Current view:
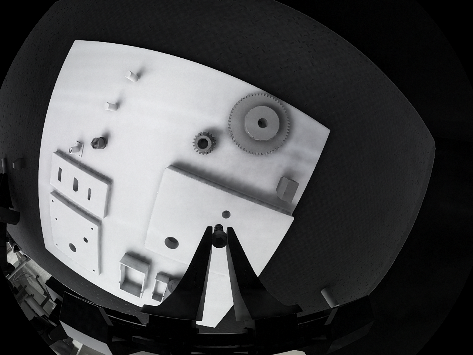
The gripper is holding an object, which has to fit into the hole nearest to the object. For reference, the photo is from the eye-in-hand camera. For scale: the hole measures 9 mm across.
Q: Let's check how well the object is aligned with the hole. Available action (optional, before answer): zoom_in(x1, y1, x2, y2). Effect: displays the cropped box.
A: zoom_in(160, 180, 260, 280)
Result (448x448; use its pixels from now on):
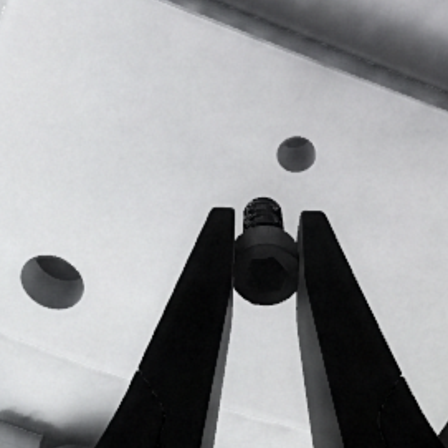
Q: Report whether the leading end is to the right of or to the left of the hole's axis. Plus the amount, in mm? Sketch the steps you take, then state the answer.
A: Leading end at (262, 213), hole at (296, 154)
Gap along the axis ≈ 24.6 mm
Pushed straight in, it lands at (261, 162)
Its miss has a component of 35.3 px to the left
Scale that way ≈ 4.3 px/mm
Offset = 35.3 / 4.3 = 8.2 mm
Answer: left, 8.2 mm
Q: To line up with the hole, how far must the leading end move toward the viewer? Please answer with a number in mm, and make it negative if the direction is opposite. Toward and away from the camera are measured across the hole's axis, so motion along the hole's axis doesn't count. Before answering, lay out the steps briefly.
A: Leading end at (262, 213), hole at (296, 154)
Gap along the axis ≈ 24.6 mm
Pushed straight in, it lands at (261, 162)
Its miss has a component of 5.6 px away from the viewer
Scale that way ≈ 3.88 px/mm
Offset = 5.6 / 3.88 = 1.4 mm
Answer: 1.4
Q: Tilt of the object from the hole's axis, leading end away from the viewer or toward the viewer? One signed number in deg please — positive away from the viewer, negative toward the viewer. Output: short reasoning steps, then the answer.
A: Leading end at (262, 213)
20 mm back along its center line: (265, 255)
If it were straight, that would be at (263, 267)
The difference has a component of 11.5 px toward the viewer
At about 4.61 px/mm, that's 11.5 / 4.61 = 2.5 mm
Its tail end leans asin(2.5 / 20) = 7° that way, so its leading end points away from the viewer
Answer: 7
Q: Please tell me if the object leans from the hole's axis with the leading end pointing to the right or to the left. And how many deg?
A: left, 1 degree
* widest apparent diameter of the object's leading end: 39 px
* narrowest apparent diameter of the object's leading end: 35 px
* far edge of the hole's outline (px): (297, 172)
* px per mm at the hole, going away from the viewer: 3.9
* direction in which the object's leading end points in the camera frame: [-0.12, -0.10, 0.99]
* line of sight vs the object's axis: 22 degrees
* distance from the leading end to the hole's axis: 8.3 mm
